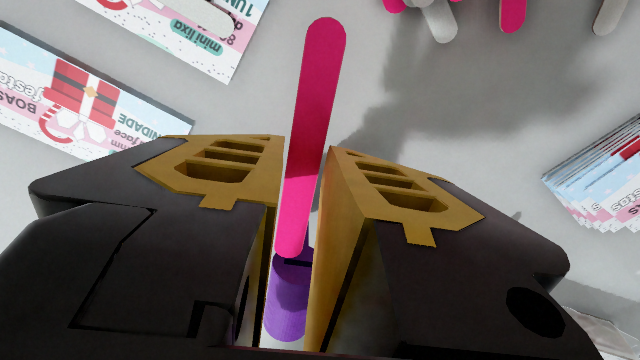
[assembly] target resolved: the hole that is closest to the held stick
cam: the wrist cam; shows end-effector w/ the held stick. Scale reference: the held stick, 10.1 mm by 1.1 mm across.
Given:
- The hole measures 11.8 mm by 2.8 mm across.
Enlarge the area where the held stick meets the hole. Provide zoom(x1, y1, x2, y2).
zoom(230, 170, 350, 290)
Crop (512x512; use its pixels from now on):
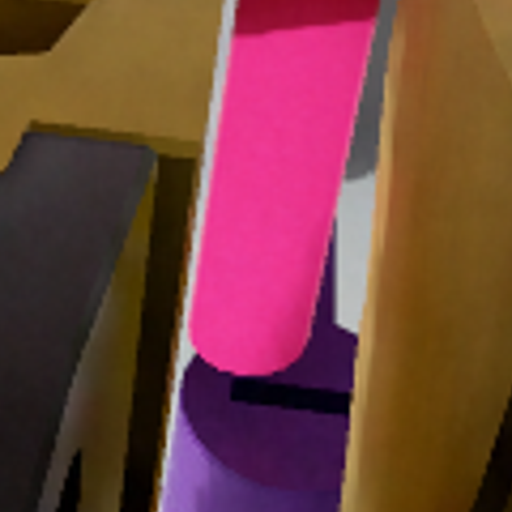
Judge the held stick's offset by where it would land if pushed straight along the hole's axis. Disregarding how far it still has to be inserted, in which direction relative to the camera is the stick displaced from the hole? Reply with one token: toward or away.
toward
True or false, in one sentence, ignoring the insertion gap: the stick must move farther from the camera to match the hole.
True, it must move farther from the camera.
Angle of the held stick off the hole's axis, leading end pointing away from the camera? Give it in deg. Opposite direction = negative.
-2
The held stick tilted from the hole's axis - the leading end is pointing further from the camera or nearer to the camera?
nearer
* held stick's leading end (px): x=241, y=370
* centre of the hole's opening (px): x=296, y=397
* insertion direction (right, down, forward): [-0.19, 0.80, 0.57]
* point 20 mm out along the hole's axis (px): x=332, y=235
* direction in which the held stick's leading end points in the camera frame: [-0.18, 0.82, 0.54]
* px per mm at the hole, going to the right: 11.1
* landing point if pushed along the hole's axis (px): x=230, y=423
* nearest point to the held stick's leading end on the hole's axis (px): x=308, y=344
